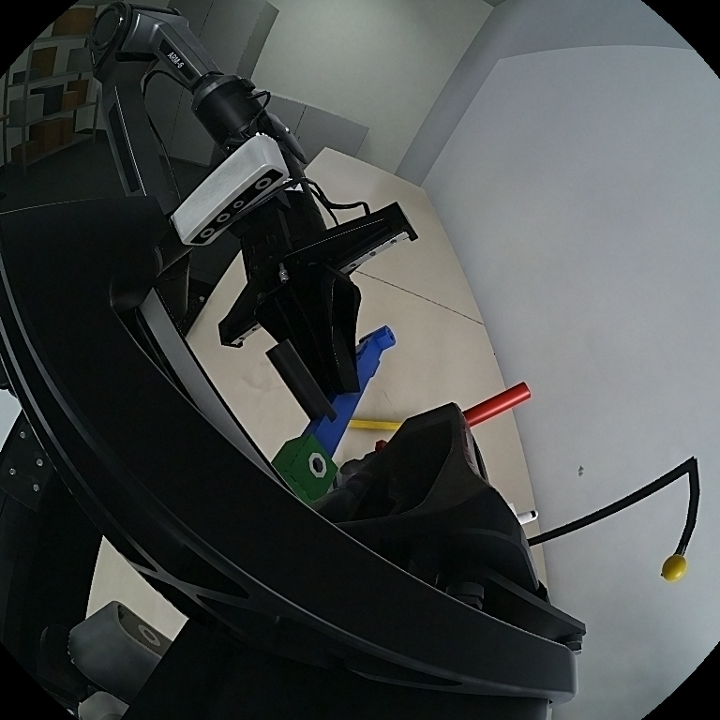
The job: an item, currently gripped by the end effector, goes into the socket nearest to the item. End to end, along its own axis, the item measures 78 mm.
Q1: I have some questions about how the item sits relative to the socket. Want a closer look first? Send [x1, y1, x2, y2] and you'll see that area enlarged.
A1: [290, 420, 390, 520]
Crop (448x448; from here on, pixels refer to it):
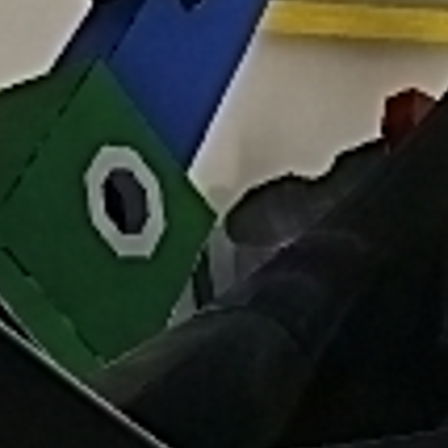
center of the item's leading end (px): [230, 230]
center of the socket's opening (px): [125, 201]
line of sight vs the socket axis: 52°
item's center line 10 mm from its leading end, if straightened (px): [322, 206]
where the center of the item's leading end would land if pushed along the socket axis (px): [129, 255]
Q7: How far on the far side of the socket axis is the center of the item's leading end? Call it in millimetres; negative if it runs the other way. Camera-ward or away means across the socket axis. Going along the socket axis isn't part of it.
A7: -1.7
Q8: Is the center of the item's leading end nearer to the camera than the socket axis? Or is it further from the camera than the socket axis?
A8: nearer
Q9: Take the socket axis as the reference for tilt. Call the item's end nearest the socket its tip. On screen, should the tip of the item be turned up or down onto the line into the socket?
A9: up
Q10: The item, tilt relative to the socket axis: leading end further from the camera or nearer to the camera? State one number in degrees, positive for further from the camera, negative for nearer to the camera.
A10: -8
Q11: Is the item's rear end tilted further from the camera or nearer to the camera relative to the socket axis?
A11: further
